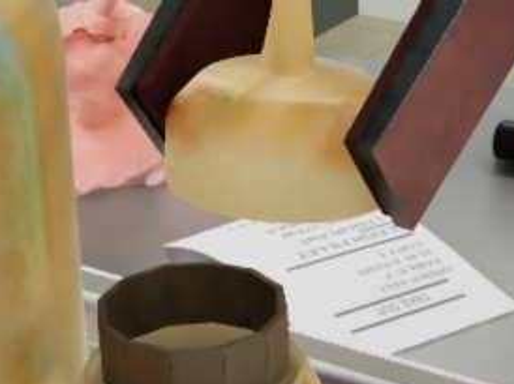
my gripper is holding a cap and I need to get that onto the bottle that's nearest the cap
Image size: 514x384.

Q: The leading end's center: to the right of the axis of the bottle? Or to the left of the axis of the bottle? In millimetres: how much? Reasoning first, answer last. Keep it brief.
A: Leading end at (280, 183), bottle at (191, 304)
Gap along the axis ≈ 24.1 mm
Pushed straight on, it lands at (283, 300)
Its miss has a component of 92.1 px to the right
Scale that way ≈ 5.31 px/mm
Offset = 92.1 / 5.31 = 17.3 mm
So: Right, 17.3 mm

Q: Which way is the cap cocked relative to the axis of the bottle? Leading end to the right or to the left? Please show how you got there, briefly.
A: Leading end at (280, 183)
30 mm back along its center line: (290, 19)
If it were straight, that would be at (277, 23)
The difference has a component of 14.1 px to the right
At about 5.82 px/mm, that's 14.1 / 5.82 = 2.4 mm
Its back end leans asin(2.4 / 30) = 5° that way, so its leading end points to the left
So: Left

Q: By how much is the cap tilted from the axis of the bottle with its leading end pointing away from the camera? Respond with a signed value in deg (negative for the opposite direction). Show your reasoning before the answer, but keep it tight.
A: If it were straight, the cap would be seen about 66° from end-on
It's seen about 70° from end-on
Its back end leans 70 - 66 = 4° further from the camera, so its leading end points nearer to the camera
So: -4

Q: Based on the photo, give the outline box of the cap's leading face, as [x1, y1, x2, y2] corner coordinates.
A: [163, 144, 397, 227]
